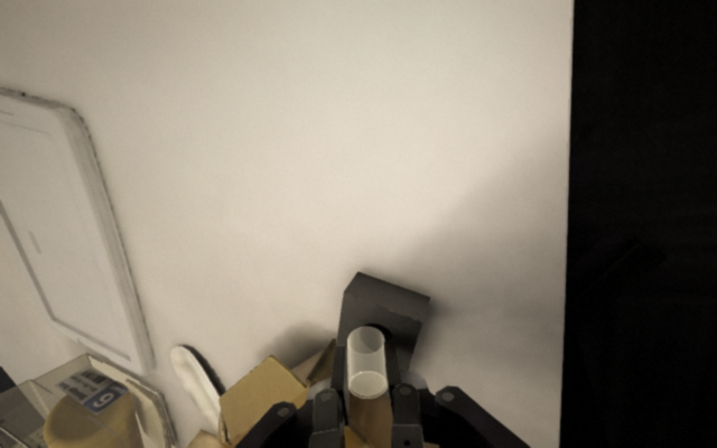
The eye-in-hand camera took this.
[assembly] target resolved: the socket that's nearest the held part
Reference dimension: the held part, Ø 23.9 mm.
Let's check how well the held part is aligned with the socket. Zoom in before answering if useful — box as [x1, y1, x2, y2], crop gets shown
[260, 280, 400, 420]
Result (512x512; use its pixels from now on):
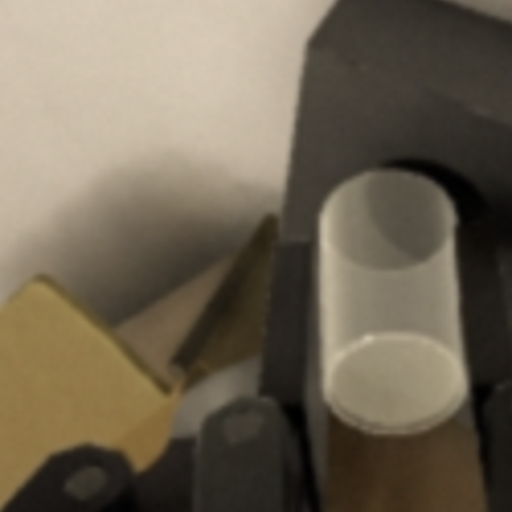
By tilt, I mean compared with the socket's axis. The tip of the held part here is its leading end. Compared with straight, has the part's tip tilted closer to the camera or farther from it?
Farther from the camera.
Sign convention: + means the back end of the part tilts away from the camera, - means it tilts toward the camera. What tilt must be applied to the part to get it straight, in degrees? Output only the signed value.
+9
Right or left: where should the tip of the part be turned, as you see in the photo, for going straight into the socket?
right
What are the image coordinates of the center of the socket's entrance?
(429, 213)
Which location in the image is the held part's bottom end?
(388, 222)
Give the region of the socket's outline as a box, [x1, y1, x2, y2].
[365, 158, 496, 267]
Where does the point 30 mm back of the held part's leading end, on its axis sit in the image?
(394, 369)
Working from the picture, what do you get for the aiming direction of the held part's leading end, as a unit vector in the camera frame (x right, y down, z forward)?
[-0.01, -0.41, 0.91]
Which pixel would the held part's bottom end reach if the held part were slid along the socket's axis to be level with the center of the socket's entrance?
(401, 194)
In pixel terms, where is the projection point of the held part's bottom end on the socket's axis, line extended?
(416, 242)
